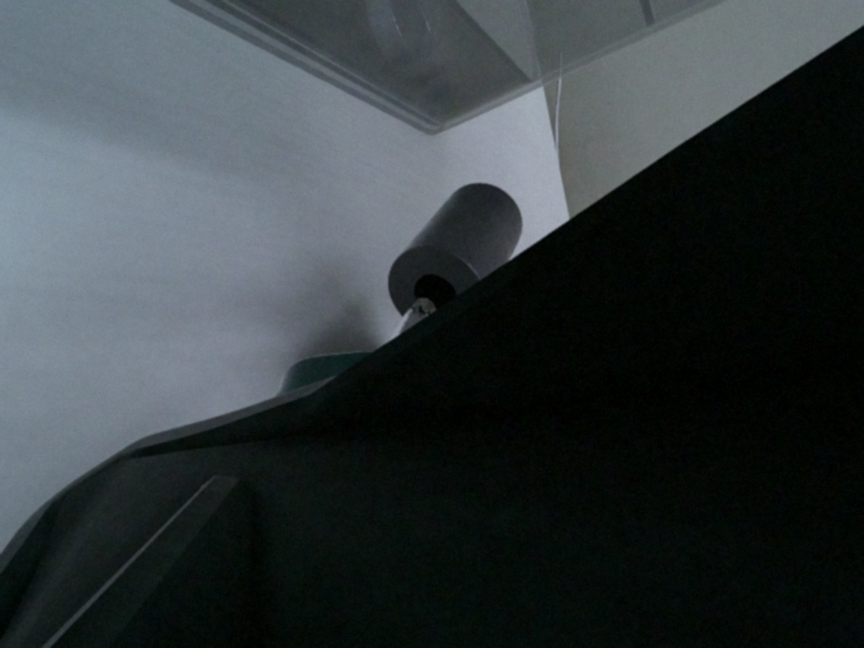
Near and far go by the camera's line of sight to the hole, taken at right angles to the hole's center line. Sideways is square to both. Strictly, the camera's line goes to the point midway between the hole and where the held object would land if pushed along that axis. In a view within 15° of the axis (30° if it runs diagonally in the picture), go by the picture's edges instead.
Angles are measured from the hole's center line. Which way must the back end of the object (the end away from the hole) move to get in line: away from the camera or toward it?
Away from the camera
